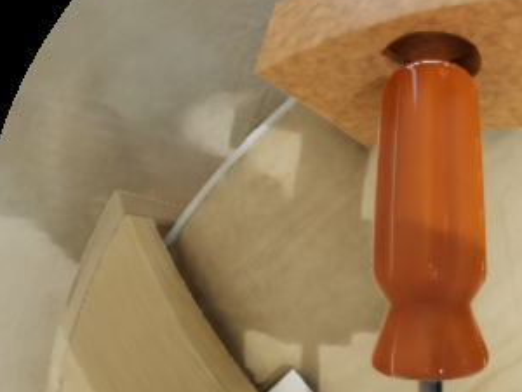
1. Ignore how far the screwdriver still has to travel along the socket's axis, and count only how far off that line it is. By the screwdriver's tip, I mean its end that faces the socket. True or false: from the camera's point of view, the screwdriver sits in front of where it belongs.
False
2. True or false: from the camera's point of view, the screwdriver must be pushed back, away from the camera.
False
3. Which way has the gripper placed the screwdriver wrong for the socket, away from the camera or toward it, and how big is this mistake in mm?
Away from the camera, 6 mm.
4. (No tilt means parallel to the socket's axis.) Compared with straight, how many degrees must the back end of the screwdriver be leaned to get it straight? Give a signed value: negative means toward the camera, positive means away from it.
+8°
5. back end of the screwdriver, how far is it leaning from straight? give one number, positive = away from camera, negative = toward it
-8°
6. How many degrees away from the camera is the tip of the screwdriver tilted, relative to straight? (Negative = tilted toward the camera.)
8°
